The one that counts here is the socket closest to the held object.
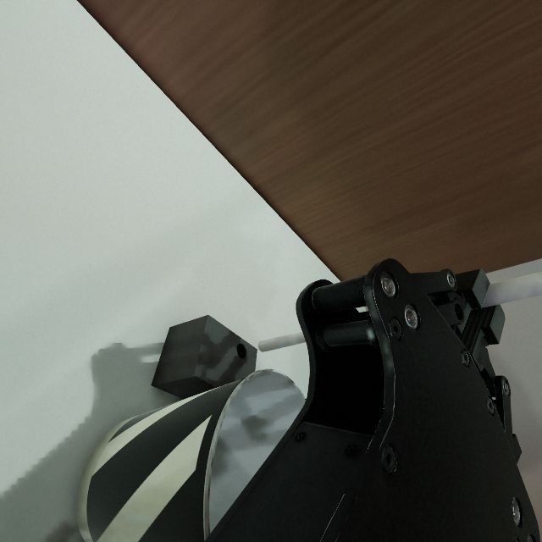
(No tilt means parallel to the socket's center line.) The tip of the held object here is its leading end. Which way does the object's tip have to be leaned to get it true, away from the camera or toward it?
Toward

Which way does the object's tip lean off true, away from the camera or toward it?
Away

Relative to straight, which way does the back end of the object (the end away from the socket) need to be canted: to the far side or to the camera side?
Far side

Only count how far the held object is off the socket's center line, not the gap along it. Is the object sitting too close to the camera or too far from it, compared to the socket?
Too close

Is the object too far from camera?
No
